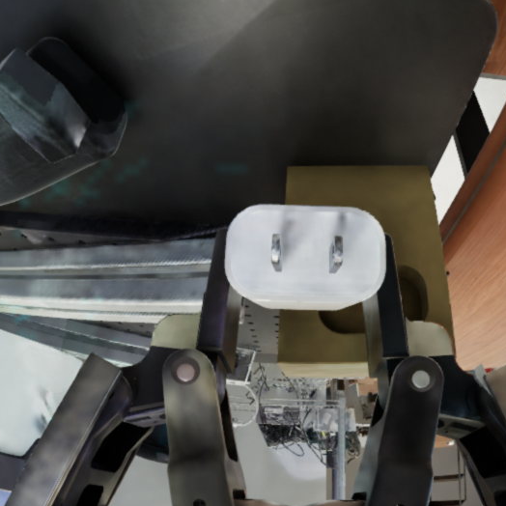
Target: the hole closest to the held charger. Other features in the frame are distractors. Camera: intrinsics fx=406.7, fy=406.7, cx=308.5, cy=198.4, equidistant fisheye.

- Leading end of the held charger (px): [303, 276]
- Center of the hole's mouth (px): [373, 298]
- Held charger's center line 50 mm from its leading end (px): [306, 250]
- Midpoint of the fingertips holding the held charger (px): [305, 247]
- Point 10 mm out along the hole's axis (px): [376, 289]
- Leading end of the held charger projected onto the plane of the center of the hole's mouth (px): [305, 292]
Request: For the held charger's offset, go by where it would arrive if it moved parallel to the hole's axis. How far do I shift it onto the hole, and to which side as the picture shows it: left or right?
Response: 26.4 mm to the right
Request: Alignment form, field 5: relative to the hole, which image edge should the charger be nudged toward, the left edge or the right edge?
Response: Right edge
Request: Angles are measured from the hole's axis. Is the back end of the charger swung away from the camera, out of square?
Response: No
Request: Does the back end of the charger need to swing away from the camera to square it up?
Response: Yes
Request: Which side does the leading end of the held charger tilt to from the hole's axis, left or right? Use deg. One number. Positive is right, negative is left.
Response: -6
